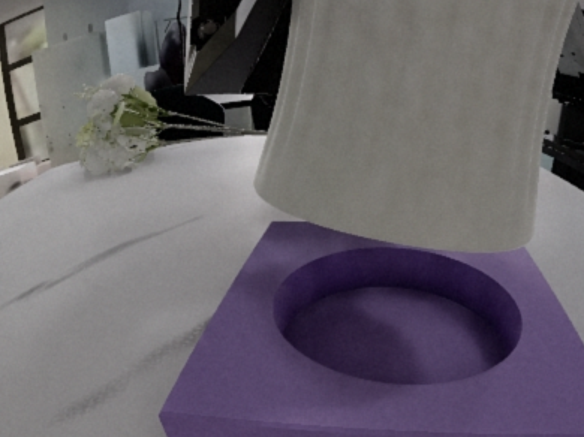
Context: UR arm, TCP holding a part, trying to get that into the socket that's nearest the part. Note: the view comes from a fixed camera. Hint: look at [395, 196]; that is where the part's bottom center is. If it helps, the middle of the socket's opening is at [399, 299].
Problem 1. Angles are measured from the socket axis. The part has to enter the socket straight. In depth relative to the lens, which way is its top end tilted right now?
Away from the lens
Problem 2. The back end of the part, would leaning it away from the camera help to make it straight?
No
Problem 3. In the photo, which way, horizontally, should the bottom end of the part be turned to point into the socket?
Right
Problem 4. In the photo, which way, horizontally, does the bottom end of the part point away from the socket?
Left
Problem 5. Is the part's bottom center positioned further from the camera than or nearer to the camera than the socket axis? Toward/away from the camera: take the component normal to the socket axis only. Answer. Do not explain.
Nearer
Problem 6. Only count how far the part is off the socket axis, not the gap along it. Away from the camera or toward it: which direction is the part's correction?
Away from the camera.
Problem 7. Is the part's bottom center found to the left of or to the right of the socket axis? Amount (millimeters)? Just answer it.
3 mm left
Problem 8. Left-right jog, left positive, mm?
-3 mm
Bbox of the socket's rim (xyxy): [272, 247, 522, 384]
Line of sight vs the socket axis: 59°
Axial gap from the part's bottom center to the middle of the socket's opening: 35 mm
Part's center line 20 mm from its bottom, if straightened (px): [399, 127]
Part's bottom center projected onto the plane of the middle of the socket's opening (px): [388, 301]
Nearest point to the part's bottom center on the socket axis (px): [407, 195]
